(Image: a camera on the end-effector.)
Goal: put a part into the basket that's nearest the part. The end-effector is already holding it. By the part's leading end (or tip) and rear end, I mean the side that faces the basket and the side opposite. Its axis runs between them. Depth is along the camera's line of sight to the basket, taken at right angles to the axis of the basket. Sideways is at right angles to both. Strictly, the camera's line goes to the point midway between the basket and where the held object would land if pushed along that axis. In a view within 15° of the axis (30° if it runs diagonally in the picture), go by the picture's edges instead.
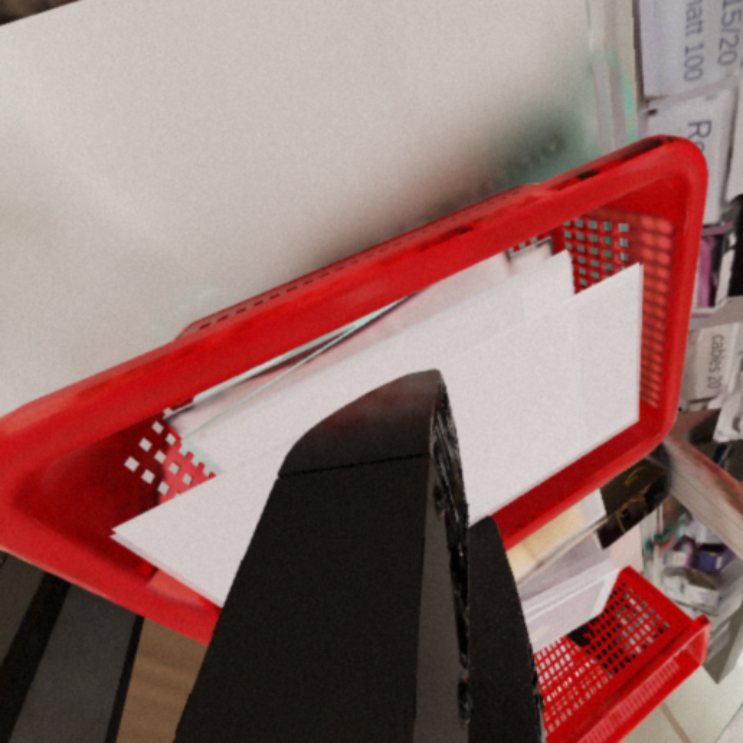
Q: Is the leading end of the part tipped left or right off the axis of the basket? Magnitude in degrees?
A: 0°
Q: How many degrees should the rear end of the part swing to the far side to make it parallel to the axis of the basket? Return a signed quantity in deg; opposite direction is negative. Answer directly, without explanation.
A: 0
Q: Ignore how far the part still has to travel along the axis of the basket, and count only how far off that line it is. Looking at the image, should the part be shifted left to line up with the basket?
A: No
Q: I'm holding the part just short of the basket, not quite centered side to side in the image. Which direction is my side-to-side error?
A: Leftward.
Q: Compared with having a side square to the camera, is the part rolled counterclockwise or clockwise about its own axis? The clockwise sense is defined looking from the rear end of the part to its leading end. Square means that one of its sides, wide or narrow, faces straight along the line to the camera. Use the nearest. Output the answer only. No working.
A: Clockwise
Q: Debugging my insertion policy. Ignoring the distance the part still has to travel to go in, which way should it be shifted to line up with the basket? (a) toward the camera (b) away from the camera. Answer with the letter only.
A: b
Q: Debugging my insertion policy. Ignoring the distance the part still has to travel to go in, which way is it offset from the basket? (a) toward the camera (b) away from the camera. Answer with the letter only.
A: a
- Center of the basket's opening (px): [477, 450]
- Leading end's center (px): [456, 455]
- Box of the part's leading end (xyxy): [112, 262, 638, 640]
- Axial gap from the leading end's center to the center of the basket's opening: 8.7 mm
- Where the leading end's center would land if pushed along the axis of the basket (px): [447, 439]
